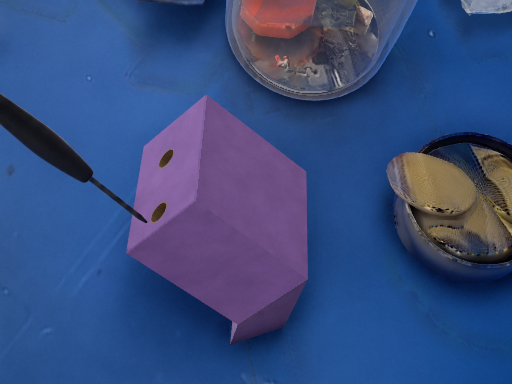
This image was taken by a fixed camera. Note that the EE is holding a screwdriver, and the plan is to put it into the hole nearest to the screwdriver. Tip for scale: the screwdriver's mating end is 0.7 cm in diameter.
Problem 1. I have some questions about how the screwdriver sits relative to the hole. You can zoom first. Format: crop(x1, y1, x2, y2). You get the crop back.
crop(50, 150, 180, 280)
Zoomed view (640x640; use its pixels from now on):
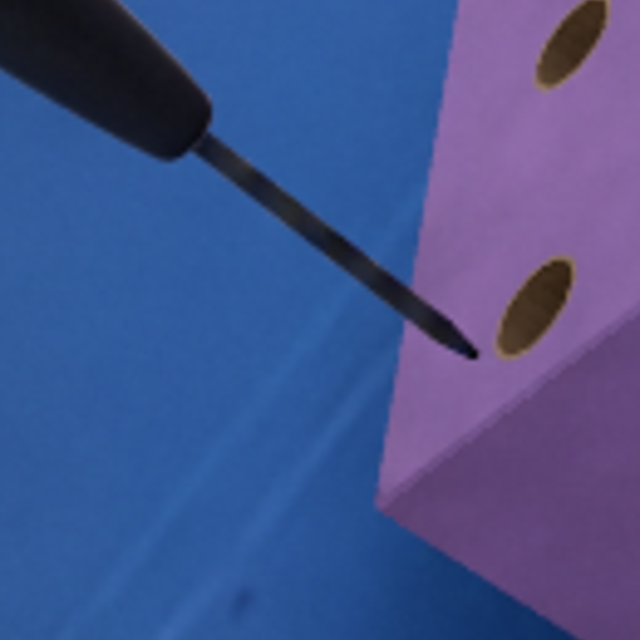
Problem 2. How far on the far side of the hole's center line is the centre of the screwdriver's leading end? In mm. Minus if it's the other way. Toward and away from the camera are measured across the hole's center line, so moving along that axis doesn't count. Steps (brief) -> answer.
Leading end at (477, 357), hole at (535, 307)
Gap along the axis ≈ 3.8 mm
Pushed straight in, it lands at (520, 386)
Its miss has a component of 32.1 px closer to the camera
Scale that way ≈ 5.97 px/mm
Offset = 32.1 / 5.97 = 5.4 mm
=> -5.4
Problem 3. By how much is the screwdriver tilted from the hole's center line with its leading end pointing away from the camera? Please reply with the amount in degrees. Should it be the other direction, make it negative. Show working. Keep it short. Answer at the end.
If it were straight, the screwdriver would be seen about 67° from end-on
It's seen about 69° from end-on
Its back end leans 69 - 67 = 2° farther from the camera, so its leading end points closer to the camera
=> -2
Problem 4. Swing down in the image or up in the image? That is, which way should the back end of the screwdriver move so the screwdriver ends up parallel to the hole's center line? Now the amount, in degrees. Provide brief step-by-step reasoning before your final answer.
Leading end at (477, 357)
30 mm back along its center line: (133, 89)
If it were straight, that would be at (119, 119)
The difference has a component of 32.3 px up in the image
At about 15.61 px/mm, that's 32.3 / 15.61 = 2.1 mm
Its back end leans asin(2.1 / 30) = 4° that way, so its leading end points down in the image
=> 4 degrees down
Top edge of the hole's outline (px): (566, 260)
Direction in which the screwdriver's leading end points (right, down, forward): [0.69, 0.59, 0.42]
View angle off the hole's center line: 66 degrees
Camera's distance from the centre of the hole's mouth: 34.2 cm
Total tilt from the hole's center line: 5 degrees
